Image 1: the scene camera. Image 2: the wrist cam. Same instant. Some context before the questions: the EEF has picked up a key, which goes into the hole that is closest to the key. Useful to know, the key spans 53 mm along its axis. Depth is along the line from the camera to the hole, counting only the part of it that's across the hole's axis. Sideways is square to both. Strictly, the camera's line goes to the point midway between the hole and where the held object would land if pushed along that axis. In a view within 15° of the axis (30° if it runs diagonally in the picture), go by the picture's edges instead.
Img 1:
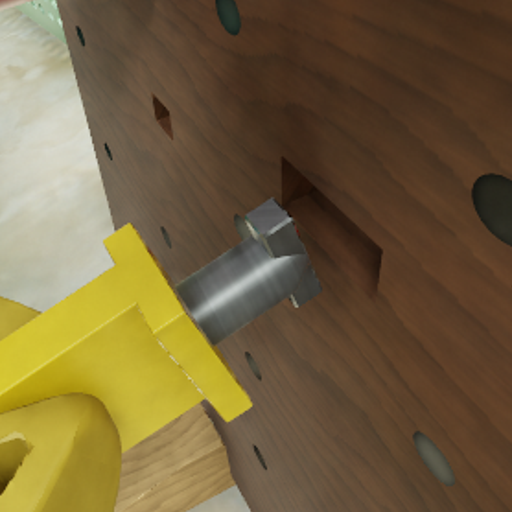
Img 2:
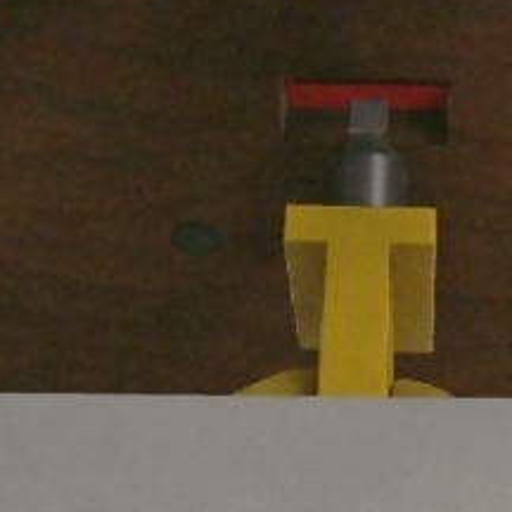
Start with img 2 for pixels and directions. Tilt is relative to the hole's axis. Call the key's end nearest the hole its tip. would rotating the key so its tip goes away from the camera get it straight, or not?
yes
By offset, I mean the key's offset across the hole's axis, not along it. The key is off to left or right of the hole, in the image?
Right
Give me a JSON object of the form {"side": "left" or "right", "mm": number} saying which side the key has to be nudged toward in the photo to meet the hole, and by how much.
{"side": "left", "mm": 0.8}
